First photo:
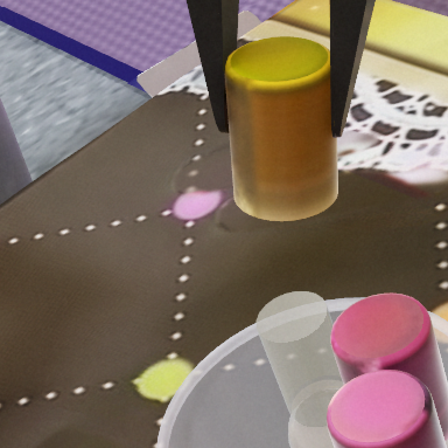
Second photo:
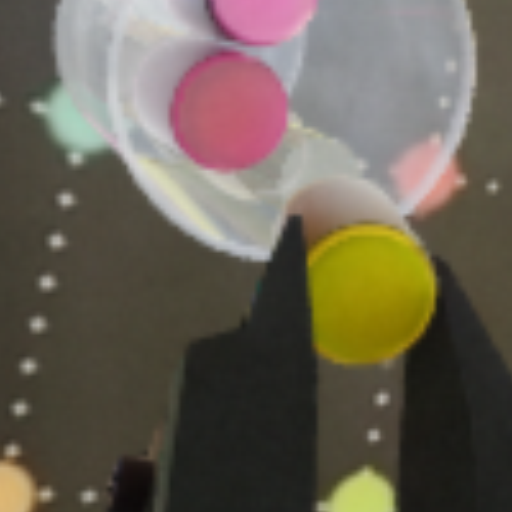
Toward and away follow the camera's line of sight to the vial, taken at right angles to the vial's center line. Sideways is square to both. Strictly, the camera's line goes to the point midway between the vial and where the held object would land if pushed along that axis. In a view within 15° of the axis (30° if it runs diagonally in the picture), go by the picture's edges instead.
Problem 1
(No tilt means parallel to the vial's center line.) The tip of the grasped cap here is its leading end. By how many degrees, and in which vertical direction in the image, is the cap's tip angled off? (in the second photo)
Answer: 9° up
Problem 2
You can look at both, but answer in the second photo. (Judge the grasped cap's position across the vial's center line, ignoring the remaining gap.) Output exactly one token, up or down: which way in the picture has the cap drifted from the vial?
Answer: down
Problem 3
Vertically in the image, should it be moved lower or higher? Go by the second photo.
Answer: Higher
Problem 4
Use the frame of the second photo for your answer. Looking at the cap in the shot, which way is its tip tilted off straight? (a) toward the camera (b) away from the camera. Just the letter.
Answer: b
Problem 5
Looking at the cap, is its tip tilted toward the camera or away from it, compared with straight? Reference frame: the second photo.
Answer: away
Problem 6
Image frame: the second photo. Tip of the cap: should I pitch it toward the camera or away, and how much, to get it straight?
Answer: Toward, 10°
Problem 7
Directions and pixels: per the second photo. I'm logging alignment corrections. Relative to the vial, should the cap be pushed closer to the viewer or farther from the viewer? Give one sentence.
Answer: It should be pushed farther from the viewer.
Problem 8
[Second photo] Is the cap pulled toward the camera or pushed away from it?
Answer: pulled
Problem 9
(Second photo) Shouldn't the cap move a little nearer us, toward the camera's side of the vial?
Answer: No
